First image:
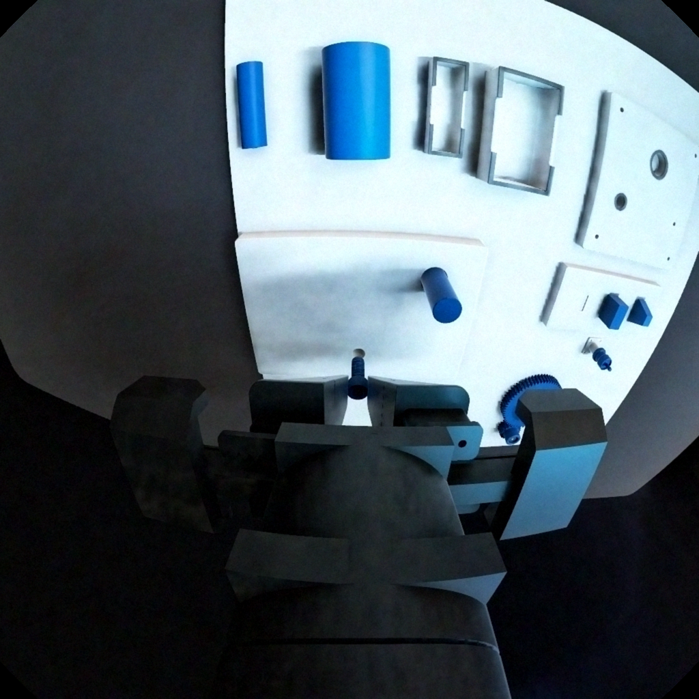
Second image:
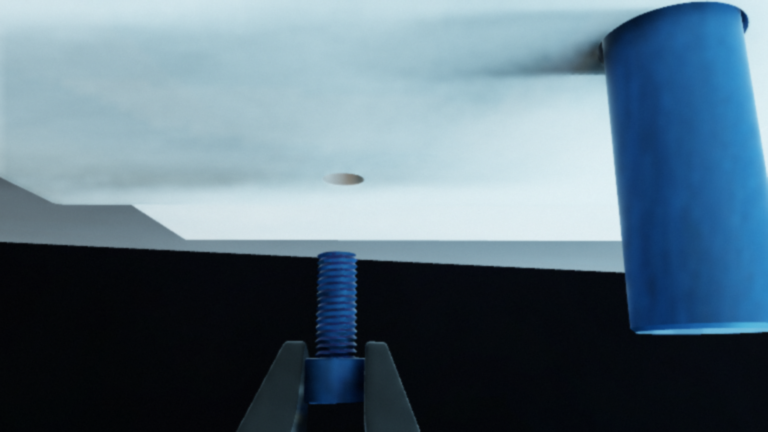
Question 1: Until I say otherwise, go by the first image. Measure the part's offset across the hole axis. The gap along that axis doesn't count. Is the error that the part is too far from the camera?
No
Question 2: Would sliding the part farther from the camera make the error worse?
No
